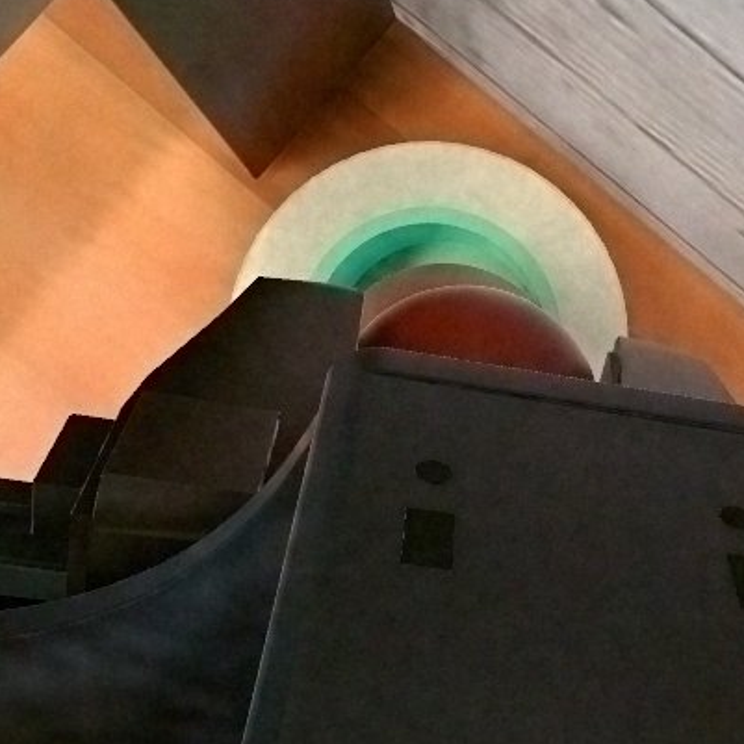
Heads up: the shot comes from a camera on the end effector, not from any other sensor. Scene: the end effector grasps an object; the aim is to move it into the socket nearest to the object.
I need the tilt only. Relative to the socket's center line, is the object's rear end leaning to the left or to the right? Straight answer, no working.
Right

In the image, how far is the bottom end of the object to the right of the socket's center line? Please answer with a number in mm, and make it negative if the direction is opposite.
4.7

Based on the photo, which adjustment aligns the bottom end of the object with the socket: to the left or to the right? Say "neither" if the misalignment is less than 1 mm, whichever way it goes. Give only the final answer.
Left

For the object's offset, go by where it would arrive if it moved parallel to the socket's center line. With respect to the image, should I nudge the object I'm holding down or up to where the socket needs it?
up

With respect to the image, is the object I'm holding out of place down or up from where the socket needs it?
down
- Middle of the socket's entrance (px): (429, 338)
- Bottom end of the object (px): (445, 385)
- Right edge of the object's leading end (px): (566, 384)
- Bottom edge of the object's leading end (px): (443, 507)
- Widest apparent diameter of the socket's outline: 234 px
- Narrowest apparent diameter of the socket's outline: 230 px
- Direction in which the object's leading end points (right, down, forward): [-0.18, -0.04, 0.98]
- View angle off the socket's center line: 6°
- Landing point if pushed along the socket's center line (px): (455, 389)
